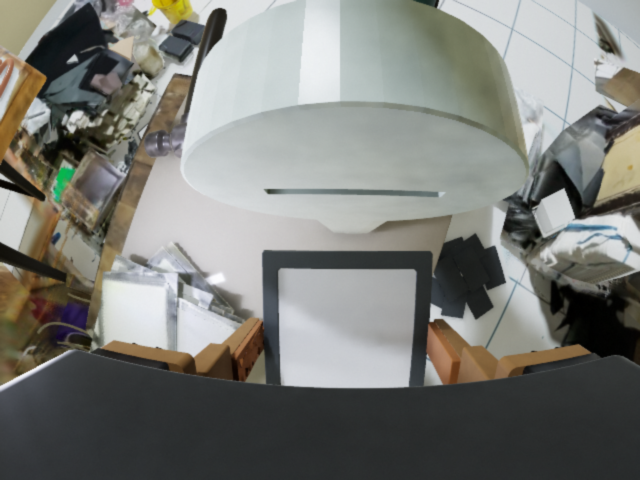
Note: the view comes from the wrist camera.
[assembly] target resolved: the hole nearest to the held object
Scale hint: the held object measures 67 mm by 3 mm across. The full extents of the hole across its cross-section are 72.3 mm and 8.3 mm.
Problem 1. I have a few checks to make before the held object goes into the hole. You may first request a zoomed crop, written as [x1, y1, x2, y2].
[200, 80, 520, 400]
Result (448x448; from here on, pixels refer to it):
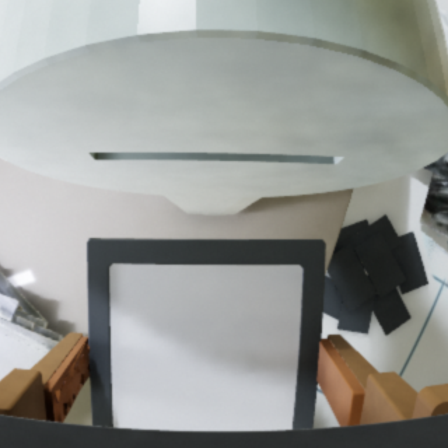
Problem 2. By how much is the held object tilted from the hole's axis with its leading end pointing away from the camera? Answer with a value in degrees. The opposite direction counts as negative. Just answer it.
-8
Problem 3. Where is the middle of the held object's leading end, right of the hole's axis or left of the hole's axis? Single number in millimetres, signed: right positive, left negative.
-3
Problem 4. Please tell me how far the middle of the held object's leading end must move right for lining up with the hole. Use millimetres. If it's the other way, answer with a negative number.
3
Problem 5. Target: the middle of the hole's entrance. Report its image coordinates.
x=216, y=156
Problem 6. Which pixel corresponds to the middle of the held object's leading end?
x=206, y=239
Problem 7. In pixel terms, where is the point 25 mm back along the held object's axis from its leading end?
x=205, y=327
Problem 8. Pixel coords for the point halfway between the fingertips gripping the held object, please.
x=204, y=358
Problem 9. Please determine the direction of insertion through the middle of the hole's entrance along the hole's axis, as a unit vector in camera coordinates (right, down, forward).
[0.03, -0.99, 0.12]
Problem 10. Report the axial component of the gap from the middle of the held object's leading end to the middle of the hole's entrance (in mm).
23
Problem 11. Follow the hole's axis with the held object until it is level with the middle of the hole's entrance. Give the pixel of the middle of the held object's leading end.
x=207, y=157
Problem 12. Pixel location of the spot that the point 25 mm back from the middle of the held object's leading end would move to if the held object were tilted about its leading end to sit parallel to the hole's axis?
x=204, y=329
